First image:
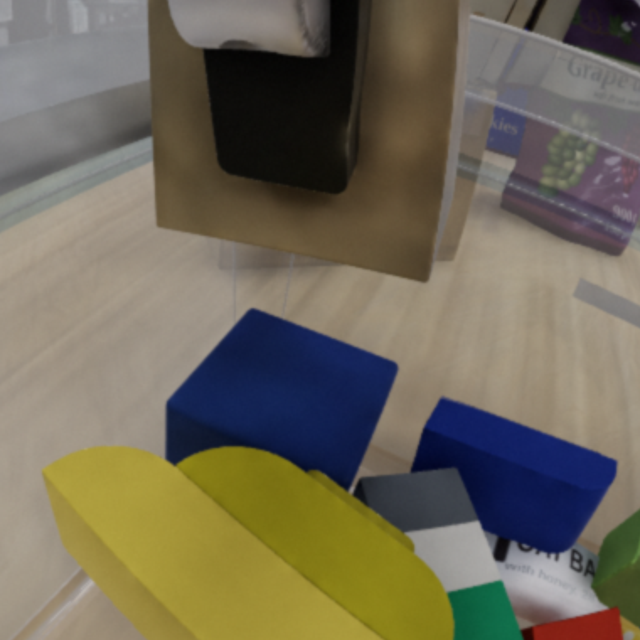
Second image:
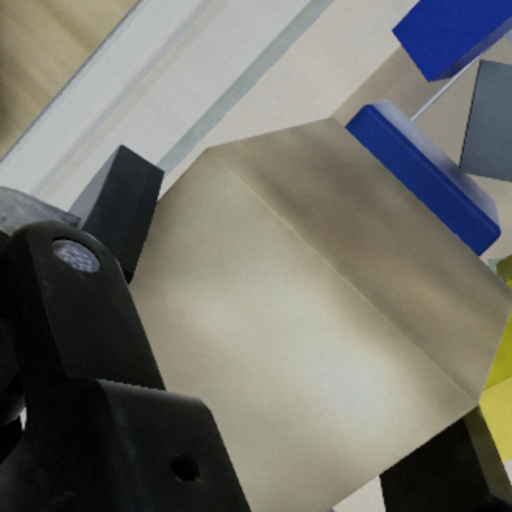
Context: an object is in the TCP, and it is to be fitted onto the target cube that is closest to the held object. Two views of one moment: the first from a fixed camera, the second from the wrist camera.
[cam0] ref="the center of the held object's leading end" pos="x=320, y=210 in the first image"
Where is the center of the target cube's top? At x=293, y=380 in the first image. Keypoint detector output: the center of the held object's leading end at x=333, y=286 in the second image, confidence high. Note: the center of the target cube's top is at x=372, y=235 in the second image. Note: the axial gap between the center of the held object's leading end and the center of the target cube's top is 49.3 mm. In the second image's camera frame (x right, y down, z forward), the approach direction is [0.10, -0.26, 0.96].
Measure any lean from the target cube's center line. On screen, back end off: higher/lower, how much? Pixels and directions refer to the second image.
Lower, 4°

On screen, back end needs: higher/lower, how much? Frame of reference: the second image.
Higher, 4°

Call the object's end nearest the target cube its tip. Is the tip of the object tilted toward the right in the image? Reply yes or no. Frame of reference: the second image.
yes

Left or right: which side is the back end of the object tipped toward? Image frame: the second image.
Left

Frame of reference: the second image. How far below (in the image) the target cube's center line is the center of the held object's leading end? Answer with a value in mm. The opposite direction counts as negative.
1.3

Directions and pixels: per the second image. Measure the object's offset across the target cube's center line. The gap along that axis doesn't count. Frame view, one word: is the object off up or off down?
down

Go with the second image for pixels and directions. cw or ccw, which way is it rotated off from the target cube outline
cw

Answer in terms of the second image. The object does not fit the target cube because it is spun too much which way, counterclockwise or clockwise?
clockwise
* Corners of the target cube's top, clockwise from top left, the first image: x=250, y=303, x=401, y=361, x=350, y=485, x=163, y=400
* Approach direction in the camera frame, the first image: [-0.06, 0.79, 0.61]
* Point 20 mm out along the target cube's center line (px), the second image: x=362, y=251
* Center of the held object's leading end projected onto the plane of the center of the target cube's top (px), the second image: x=365, y=240
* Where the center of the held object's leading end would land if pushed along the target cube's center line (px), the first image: x=286, y=375

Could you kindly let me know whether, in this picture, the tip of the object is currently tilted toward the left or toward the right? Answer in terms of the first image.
The tip is tilted toward the right.

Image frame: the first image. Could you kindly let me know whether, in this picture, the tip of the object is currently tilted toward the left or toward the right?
The tip is tilted toward the right.
